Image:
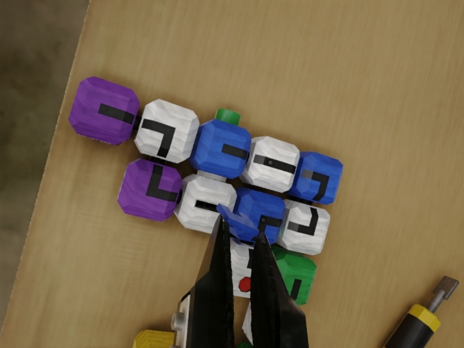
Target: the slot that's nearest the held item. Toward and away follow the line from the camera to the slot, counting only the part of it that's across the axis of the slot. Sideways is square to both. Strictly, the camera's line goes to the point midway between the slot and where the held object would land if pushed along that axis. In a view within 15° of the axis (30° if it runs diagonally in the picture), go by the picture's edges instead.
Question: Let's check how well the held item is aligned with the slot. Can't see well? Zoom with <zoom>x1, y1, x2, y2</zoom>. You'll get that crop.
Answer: <zoom>170, 150, 270, 250</zoom>
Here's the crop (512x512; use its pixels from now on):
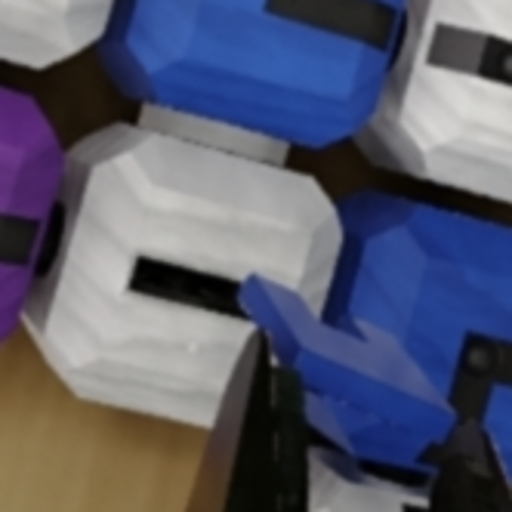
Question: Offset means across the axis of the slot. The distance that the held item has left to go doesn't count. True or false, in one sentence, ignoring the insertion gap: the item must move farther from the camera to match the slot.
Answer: False, it must not move farther from the camera.
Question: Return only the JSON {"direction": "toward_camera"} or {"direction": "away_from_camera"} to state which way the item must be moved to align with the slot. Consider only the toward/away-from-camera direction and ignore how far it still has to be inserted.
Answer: {"direction": "toward_camera"}
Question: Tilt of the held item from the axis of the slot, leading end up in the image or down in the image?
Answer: Up
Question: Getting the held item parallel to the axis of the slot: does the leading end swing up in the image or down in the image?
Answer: Down
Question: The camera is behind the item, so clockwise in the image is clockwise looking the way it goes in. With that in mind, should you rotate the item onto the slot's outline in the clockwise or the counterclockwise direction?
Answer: Rotate it in the counterclockwise direction.
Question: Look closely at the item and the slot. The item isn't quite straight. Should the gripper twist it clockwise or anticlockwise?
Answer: anticlockwise
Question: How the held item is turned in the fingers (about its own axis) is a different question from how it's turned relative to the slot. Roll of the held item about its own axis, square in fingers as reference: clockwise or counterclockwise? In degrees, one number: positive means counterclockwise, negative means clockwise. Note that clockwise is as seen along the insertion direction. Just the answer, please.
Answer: -8
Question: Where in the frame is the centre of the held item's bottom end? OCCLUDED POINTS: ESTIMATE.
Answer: (308,306)
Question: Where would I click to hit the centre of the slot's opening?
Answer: (209,292)
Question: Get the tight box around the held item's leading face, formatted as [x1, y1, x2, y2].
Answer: [235, 266, 378, 344]
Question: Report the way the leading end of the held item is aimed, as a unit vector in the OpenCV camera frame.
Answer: [-0.26, -0.25, 0.93]
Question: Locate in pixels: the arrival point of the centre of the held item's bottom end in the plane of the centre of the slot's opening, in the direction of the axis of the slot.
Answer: (260,280)
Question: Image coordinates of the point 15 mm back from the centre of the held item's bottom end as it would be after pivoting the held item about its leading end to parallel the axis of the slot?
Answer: (360,333)
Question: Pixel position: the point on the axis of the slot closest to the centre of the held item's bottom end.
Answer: (252,319)
